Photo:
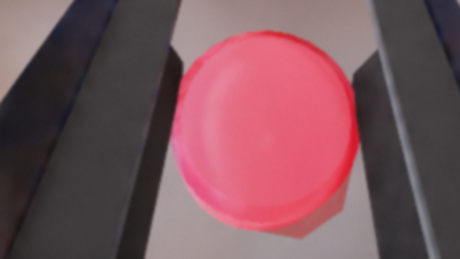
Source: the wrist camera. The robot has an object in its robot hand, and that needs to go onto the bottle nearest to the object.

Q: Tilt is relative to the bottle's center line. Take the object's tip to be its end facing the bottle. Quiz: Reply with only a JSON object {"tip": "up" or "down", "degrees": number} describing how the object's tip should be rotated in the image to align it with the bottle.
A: {"tip": "up", "degrees": 19}

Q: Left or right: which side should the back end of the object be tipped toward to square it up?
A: Right

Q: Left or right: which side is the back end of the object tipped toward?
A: Left

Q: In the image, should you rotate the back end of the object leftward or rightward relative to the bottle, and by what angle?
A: Rightward, 6°

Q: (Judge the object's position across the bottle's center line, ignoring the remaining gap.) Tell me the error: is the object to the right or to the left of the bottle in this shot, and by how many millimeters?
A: To the left, 6.8 millimeters

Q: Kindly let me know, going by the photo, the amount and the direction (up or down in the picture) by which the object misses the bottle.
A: Up, 6.9 mm

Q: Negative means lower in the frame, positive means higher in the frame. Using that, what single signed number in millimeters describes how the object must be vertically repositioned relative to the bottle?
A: -6.9 mm

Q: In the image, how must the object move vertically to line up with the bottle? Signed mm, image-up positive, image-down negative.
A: -6.9 mm
